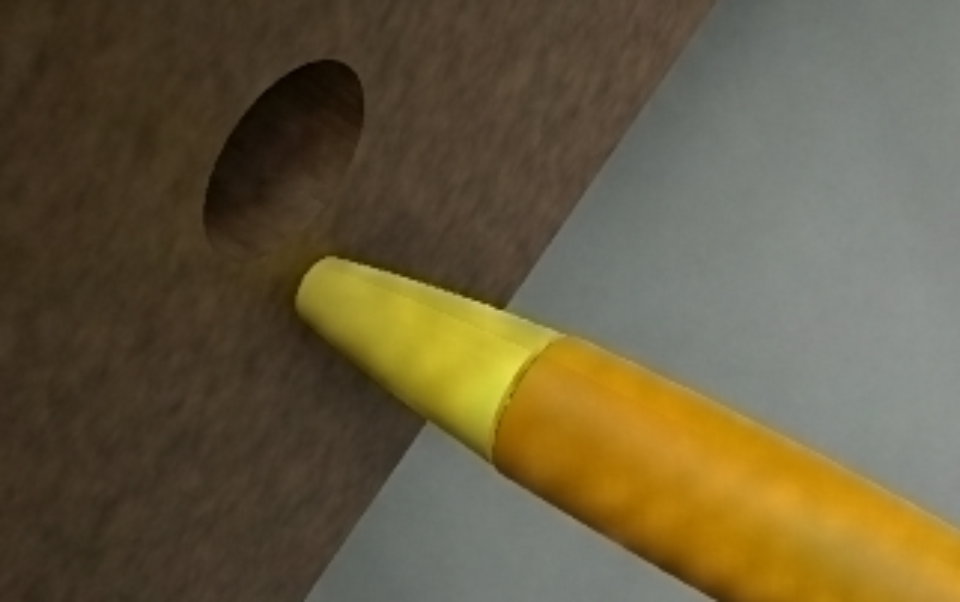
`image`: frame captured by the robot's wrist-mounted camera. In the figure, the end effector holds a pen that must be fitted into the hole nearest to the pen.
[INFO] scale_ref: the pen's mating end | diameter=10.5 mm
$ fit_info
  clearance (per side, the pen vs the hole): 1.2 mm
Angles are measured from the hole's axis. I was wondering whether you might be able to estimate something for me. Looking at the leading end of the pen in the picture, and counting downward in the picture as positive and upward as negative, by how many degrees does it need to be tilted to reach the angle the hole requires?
-4°
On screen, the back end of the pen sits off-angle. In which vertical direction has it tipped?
Up
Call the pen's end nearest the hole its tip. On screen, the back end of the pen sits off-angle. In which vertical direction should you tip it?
Down
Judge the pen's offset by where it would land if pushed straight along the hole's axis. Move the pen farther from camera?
No
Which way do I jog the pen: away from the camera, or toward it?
toward
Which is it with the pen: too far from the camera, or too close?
Too far from the camera, 10.0 mm.
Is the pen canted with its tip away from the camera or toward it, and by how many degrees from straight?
Tip toward the camera, 2°
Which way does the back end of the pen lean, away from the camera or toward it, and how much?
Away from the camera, 2 degrees.
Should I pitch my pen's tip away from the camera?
Yes.
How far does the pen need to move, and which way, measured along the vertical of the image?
5.2 mm toward the top
